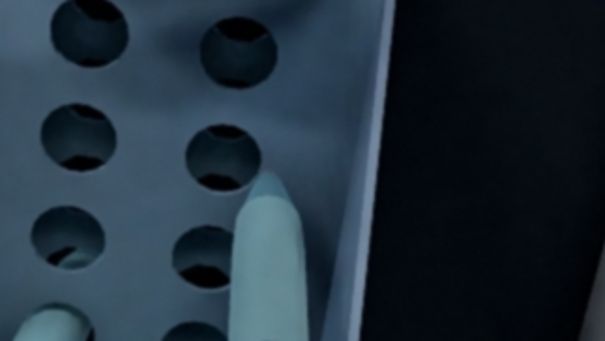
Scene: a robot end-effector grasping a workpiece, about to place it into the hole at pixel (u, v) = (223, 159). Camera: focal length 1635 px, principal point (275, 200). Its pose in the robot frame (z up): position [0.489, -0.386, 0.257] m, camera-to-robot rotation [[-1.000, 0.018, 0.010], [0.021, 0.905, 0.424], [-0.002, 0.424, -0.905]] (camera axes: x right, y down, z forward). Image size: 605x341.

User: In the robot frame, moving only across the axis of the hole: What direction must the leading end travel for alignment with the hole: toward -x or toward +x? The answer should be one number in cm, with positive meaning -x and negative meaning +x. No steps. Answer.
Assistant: -0.68

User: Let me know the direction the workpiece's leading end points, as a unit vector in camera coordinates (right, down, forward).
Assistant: [0.00, -0.51, 0.86]

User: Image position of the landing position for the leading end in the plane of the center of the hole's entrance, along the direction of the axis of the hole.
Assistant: (268, 171)

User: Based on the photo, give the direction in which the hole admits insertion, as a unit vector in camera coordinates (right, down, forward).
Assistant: [0.00, -0.42, 0.91]

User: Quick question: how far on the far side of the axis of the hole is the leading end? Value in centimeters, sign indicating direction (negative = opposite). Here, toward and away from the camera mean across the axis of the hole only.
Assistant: 0.16

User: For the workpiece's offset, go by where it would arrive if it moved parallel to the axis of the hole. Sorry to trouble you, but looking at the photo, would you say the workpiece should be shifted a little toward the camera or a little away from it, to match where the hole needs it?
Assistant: toward

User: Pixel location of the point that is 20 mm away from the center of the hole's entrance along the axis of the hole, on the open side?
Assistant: (218, 216)

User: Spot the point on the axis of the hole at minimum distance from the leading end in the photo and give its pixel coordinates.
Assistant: (222, 164)

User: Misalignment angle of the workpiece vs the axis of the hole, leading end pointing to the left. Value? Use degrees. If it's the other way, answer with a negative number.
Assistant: 1

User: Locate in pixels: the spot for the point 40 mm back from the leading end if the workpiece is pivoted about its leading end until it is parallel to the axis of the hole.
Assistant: (266, 302)

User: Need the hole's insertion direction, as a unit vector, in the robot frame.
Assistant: [0.00, 0.00, -1.00]

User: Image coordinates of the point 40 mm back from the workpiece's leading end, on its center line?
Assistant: (268, 329)

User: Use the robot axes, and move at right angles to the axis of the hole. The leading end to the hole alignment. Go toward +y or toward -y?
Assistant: -y

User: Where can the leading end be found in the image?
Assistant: (268, 175)

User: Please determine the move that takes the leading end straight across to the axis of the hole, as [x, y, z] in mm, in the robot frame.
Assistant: [6.8, -2.0, 0.0]

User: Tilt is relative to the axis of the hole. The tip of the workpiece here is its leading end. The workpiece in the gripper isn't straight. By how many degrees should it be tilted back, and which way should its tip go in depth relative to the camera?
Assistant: 6°, tip away from the camera

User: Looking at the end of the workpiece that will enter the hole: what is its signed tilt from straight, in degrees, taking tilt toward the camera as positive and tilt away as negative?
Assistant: 6°

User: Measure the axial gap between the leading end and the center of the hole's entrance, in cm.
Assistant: 0.17 cm

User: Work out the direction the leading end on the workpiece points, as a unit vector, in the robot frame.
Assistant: [0.00, -0.10, -0.99]

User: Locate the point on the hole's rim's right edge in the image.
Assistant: (261, 161)
